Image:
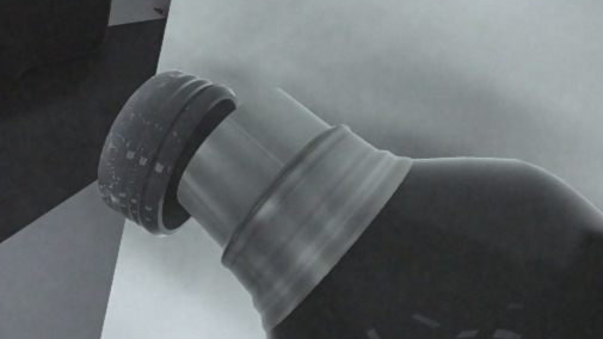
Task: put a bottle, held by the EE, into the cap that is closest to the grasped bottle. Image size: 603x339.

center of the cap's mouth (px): (203,164)
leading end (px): (235,149)
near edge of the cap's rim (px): (178,155)
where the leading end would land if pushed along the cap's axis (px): (209,137)
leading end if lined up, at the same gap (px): (228,175)

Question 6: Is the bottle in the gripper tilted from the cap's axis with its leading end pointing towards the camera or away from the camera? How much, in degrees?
away, 5°

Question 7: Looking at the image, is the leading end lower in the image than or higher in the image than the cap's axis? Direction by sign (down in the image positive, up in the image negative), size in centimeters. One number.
-0.62

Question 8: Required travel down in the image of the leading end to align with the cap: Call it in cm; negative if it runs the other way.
0.62

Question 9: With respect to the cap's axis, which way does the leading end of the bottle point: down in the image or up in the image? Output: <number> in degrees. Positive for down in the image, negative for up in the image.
-17

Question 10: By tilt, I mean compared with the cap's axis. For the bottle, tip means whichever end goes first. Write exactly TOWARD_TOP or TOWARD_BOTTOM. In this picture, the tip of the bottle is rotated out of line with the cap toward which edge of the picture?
TOWARD_TOP

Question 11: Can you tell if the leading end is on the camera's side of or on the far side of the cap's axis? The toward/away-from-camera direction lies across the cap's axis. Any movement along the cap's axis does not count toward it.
camera's side
